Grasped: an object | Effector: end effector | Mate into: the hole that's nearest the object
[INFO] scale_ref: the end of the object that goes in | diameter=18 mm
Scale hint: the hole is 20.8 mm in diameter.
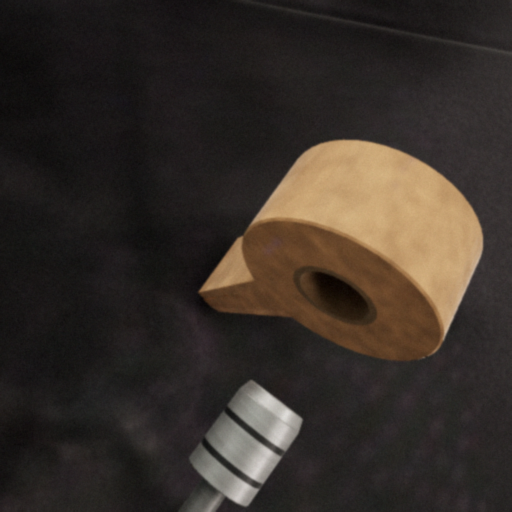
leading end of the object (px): (276, 399)
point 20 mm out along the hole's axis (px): (298, 357)

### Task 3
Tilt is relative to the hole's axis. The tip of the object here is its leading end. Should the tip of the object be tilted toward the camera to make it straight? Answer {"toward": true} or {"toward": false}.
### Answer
{"toward": false}

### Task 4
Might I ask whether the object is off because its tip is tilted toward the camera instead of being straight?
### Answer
Yes

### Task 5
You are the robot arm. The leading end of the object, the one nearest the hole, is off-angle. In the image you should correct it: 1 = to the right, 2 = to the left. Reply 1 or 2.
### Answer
2
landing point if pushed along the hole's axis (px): (333, 300)

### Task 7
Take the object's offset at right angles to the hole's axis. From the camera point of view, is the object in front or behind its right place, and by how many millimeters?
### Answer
Behind, 2.1 mm
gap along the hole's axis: 31.5 mm
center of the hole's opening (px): (333, 296)
